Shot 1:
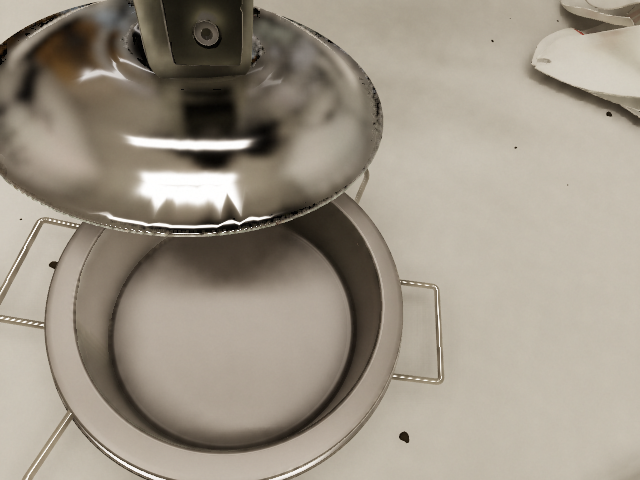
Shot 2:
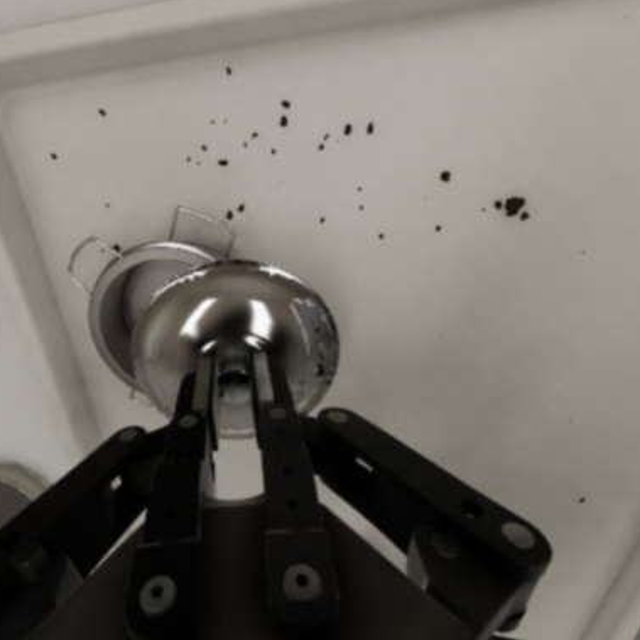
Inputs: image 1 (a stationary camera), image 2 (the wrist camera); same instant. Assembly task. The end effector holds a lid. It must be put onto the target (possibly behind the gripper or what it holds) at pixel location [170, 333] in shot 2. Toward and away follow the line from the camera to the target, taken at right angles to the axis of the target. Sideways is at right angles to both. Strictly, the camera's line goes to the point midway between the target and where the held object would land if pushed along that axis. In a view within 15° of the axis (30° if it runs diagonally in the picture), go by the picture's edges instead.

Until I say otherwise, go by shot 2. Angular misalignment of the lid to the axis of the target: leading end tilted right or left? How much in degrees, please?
left, 8 deg
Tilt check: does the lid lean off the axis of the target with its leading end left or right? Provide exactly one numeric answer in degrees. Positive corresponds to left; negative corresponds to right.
8
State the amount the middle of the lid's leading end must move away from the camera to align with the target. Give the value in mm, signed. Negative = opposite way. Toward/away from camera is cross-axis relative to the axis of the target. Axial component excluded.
22
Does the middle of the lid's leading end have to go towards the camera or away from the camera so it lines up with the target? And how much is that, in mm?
away, 22 mm
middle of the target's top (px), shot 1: [239, 285]
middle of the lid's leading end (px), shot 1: [198, 86]
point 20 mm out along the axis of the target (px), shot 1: [240, 253]
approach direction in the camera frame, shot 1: [-0.18, 0.48, 0.86]
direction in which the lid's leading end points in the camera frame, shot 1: [-0.17, 0.60, 0.78]
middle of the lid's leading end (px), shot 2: [235, 360]
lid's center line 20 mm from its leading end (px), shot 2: [235, 385]
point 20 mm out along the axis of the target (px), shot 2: [160, 350]
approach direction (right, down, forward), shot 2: [0.14, -0.46, 0.88]
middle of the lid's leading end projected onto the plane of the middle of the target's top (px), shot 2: [243, 329]
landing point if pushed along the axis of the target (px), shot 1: [206, 171]
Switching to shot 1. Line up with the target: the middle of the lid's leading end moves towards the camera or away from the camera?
towards
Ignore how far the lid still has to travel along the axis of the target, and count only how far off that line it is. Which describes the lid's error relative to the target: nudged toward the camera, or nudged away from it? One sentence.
It's nudged away from the camera.
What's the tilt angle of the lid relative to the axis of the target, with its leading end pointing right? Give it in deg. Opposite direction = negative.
-1
